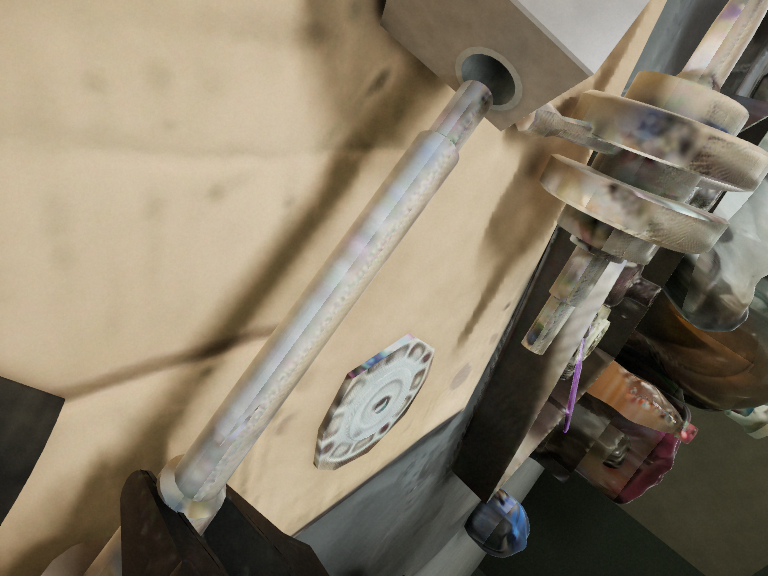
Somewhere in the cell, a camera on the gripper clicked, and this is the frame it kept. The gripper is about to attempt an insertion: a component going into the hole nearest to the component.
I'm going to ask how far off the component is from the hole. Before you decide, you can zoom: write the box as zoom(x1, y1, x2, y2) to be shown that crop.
zoom(230, 20, 520, 310)
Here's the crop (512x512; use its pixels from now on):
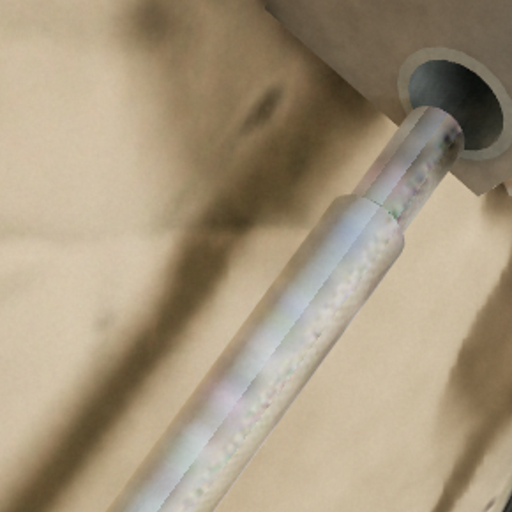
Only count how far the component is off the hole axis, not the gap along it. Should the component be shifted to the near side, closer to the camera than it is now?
Yes
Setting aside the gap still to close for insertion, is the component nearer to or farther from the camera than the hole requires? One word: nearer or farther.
farther
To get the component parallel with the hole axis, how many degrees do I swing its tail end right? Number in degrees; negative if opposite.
-1
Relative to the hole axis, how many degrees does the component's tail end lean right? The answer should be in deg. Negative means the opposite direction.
1
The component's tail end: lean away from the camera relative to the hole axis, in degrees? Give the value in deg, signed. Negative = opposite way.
-1
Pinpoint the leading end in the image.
[435, 133]
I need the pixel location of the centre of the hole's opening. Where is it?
[454, 108]
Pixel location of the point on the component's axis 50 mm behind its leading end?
[224, 425]
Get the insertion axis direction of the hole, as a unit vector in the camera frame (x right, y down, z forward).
[0.60, -0.80, 0.00]
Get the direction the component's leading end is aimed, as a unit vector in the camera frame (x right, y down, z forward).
[0.58, -0.81, 0.02]
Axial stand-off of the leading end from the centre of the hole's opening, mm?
1 mm
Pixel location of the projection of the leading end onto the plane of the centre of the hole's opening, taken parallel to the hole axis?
[438, 129]
